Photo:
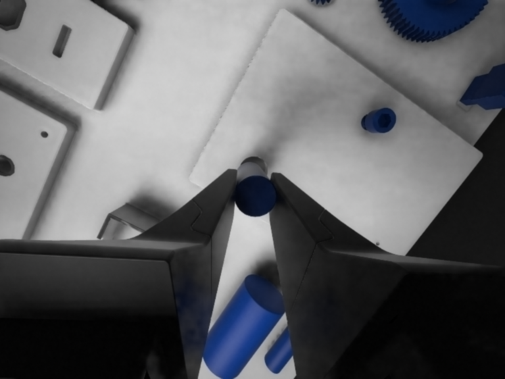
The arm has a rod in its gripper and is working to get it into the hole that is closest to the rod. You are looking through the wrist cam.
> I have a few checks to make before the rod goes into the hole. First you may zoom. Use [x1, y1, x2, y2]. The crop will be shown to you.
[180, 110, 280, 210]
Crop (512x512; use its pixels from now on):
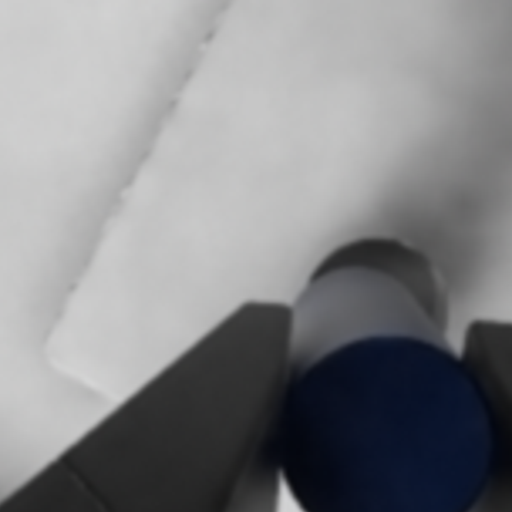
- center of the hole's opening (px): [376, 311]
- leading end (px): [355, 336]

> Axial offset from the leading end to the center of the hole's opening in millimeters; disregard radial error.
Unclear from nearly end-on: about 0 to 8 mm. A side view would help.
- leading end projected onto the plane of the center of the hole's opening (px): [354, 333]
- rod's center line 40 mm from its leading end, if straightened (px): [372, 418]

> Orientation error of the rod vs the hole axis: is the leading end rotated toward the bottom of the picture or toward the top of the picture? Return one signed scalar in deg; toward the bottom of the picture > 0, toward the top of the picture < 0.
0

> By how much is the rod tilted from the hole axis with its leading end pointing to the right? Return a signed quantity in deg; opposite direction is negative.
-1

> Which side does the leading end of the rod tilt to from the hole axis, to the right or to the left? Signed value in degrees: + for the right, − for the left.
-1

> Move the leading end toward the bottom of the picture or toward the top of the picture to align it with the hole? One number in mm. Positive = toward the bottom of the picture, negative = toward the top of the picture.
-2.5

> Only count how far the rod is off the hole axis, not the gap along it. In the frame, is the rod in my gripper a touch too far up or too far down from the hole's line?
down
